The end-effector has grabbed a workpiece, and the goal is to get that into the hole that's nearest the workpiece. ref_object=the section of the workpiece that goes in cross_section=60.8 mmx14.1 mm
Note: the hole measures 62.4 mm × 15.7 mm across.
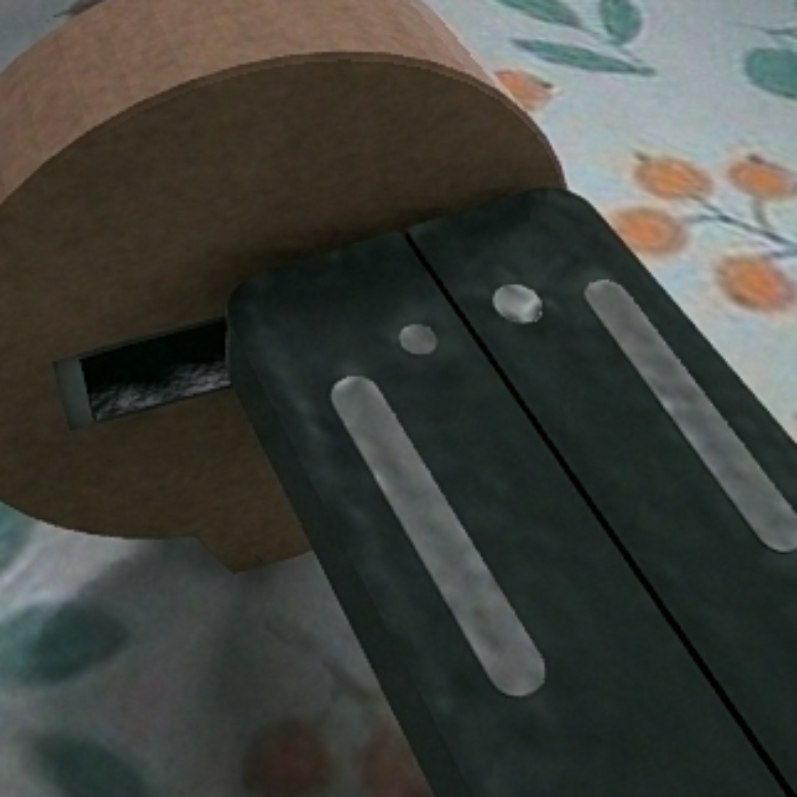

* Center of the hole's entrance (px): (275, 340)
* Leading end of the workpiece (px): (395, 258)
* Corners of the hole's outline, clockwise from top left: (78, 357), (454, 262), (445, 326), (93, 420)
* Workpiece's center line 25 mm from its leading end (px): (479, 384)
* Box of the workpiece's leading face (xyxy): [228, 181, 554, 339]
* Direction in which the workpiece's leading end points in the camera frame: [-0.42, -0.70, 0.58]
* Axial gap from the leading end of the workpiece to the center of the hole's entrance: 4.5 mm
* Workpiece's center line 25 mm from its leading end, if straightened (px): (465, 378)
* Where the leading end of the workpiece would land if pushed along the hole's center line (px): (384, 239)

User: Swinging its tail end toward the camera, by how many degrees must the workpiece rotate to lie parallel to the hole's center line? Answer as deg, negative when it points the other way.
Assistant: +8

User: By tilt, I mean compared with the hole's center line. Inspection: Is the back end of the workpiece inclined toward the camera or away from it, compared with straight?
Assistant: The back end is inclined 8° away from the camera.

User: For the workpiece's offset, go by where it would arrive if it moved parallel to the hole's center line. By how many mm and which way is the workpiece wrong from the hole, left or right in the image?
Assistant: 22.8 mm right

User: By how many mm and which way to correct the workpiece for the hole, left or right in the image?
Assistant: 22.8 mm left

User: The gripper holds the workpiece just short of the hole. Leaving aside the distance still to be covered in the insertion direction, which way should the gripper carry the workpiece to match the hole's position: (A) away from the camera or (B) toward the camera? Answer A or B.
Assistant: A

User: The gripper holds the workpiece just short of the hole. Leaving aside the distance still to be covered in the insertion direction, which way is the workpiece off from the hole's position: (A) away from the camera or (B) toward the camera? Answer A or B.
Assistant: B

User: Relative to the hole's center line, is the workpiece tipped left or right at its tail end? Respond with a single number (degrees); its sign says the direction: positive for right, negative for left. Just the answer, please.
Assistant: +4

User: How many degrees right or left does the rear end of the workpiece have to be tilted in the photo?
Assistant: 4° left.
